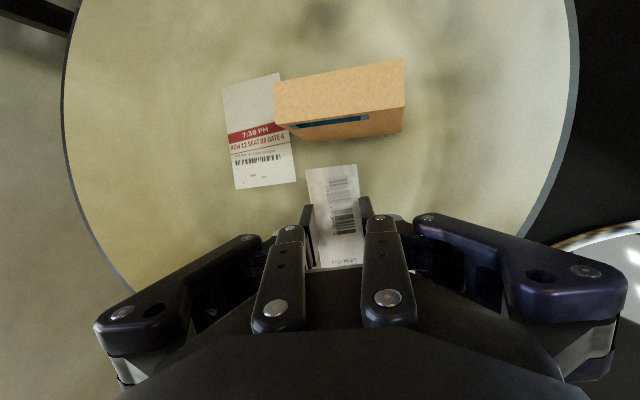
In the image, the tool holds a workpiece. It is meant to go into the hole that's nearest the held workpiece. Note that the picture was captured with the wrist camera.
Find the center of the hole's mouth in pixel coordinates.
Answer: (328, 122)

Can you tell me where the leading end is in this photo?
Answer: (330, 166)

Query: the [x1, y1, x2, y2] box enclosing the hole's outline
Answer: [294, 115, 362, 128]

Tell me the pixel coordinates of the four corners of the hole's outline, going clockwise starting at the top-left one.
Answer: (294, 124), (360, 115), (362, 119), (299, 128)

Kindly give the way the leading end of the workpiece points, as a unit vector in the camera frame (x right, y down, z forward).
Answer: [-0.13, -0.98, -0.12]

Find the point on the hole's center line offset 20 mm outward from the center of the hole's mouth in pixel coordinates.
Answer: (330, 159)

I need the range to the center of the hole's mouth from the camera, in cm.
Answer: 14.7 cm

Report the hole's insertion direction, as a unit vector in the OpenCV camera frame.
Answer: [-0.05, -1.00, -0.03]

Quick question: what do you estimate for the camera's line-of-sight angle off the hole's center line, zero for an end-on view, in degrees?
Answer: 74.8

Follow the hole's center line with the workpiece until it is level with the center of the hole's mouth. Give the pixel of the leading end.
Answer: (328, 126)

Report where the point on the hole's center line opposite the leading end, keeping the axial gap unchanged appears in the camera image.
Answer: (330, 164)

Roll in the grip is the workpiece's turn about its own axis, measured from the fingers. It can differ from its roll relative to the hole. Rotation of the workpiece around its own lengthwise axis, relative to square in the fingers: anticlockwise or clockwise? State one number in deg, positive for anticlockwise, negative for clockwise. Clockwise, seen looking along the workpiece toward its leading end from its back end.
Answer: 1.8

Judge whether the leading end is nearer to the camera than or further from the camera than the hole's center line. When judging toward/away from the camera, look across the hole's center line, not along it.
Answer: Further

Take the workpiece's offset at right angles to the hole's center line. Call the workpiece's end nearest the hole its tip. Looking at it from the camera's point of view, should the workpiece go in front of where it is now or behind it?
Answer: front

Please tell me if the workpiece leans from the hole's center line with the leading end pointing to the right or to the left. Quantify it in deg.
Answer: 3.8° left

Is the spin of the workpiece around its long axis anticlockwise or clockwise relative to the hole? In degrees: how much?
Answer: 9.6° clockwise

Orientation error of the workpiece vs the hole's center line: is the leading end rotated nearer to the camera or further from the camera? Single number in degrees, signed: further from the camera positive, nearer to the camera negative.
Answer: -5.9

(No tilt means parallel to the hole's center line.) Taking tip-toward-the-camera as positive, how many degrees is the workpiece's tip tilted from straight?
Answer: 5.9 degrees

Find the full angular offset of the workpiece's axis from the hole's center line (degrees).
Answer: 7.0
